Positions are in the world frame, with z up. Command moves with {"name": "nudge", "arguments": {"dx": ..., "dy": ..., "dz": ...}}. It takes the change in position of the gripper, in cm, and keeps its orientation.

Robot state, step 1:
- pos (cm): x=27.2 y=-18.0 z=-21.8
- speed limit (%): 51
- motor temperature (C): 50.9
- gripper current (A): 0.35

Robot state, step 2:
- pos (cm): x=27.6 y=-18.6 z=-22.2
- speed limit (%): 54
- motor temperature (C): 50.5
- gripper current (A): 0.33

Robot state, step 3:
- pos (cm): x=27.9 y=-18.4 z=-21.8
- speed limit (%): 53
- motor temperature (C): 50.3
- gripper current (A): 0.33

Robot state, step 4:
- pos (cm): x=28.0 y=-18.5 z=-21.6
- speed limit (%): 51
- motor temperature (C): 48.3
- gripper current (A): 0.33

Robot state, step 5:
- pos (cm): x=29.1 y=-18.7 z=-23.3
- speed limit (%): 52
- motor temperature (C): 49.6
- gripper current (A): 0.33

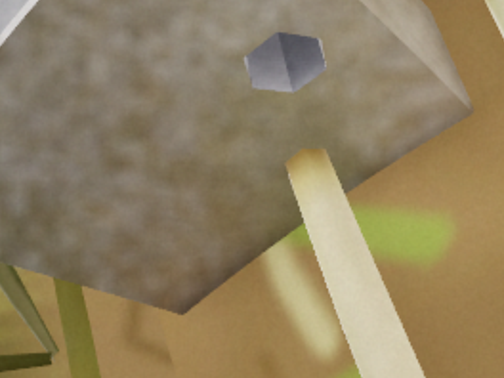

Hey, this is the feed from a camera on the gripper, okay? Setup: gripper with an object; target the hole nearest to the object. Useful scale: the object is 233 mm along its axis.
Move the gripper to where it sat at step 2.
{"name": "nudge", "arguments": {"dx": -1.5, "dy": 0.1, "dz": 1.1}}

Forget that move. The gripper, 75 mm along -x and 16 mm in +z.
{"name": "nudge", "arguments": {"dx": -7.5, "dy": 0.0, "dz": 1.6}}
